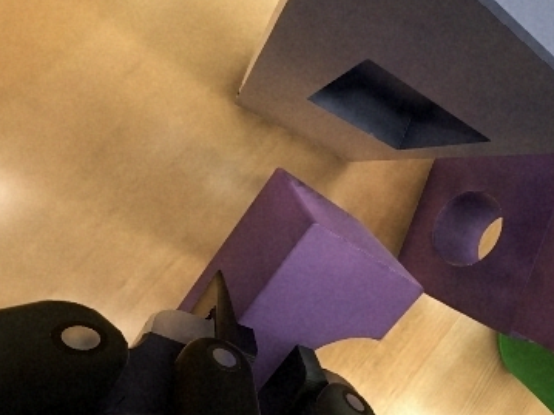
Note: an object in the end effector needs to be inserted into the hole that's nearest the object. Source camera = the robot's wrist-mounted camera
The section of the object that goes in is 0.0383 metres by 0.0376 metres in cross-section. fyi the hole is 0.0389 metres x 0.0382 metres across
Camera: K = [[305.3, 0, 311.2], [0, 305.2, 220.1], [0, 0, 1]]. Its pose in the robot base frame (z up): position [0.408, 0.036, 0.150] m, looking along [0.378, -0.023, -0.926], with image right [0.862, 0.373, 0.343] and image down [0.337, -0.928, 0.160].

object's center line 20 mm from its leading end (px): [303, 276]
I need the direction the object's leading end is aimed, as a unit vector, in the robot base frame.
[0.18, 0.95, 0.26]
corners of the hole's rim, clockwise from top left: [305, 98], [368, 57], [492, 141], [397, 150]
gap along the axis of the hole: 31 mm
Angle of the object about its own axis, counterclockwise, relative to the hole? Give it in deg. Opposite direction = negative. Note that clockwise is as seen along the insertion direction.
-6
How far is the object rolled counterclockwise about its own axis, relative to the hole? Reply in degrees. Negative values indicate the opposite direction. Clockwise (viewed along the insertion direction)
-6
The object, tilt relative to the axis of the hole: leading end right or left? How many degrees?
16° right
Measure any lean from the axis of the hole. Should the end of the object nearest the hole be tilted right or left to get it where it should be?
left
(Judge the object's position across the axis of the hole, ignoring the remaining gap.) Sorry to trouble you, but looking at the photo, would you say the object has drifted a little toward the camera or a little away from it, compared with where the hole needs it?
toward
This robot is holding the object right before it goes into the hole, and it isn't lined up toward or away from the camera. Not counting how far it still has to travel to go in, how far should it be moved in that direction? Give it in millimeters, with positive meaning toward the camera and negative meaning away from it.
-3 mm
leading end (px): [346, 221]
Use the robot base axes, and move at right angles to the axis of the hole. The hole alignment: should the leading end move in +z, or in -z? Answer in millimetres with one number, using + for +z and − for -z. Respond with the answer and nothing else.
-3
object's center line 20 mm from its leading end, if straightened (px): [319, 289]
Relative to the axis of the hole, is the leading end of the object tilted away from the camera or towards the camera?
towards
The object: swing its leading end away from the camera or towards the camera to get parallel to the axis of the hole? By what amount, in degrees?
9° away
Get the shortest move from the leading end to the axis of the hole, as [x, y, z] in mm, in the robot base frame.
[1.1, 0.0, -2.8]
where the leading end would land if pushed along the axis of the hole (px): [390, 114]
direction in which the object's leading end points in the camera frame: [0.60, -0.78, -0.19]
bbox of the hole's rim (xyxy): [305, 57, 492, 150]
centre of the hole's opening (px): [387, 117]
